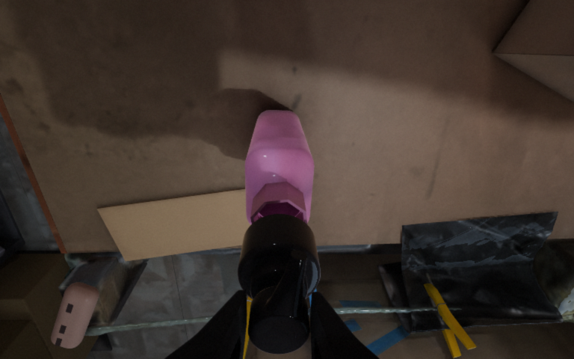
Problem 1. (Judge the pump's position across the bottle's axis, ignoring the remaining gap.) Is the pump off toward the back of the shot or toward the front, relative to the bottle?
Toward the back
